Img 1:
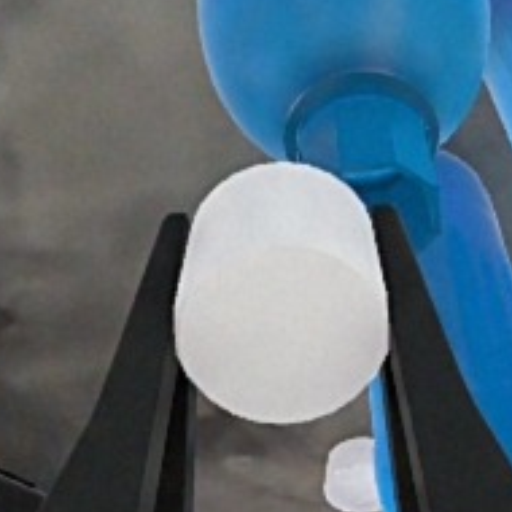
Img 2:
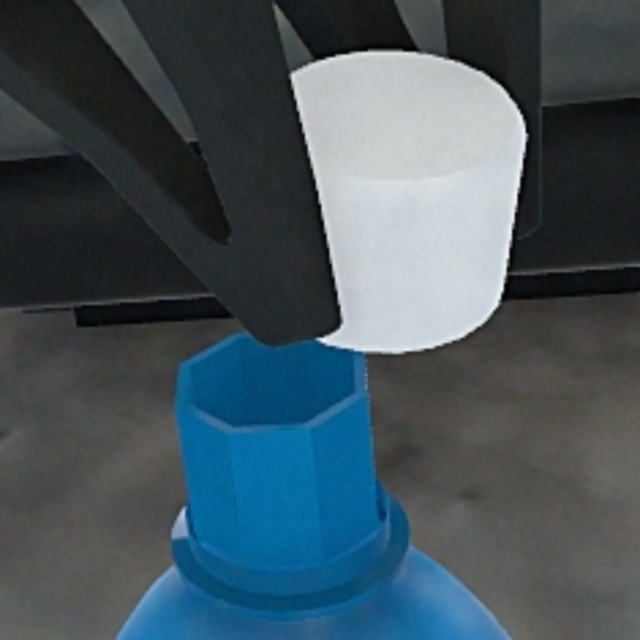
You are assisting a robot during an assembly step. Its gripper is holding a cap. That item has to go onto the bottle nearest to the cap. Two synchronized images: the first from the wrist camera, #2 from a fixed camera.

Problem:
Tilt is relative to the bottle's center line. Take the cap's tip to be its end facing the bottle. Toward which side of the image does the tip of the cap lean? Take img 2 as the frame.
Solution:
Left

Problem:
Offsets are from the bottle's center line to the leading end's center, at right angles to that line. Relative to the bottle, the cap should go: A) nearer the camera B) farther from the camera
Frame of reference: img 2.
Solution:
A

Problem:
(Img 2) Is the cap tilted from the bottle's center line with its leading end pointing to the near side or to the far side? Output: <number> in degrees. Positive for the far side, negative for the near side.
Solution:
+10

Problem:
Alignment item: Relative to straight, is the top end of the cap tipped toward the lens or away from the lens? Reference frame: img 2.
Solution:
The top end is tipped 10° toward the lens.

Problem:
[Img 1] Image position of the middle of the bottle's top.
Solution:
(373, 218)

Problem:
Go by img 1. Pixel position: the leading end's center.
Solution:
(282, 248)

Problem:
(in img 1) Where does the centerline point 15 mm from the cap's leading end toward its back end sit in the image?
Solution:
(282, 300)

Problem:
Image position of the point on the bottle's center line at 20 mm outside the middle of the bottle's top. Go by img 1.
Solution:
(386, 302)

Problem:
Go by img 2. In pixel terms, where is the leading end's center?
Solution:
(375, 273)

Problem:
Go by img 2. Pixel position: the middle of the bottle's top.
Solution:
(270, 378)

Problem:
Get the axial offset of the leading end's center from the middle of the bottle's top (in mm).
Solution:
9.5

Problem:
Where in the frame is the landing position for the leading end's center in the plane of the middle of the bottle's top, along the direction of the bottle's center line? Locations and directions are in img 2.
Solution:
(379, 337)

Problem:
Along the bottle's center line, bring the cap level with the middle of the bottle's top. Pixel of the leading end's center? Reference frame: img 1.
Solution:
(282, 211)

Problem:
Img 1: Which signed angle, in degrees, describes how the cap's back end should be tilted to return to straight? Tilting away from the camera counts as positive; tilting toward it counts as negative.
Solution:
+12°
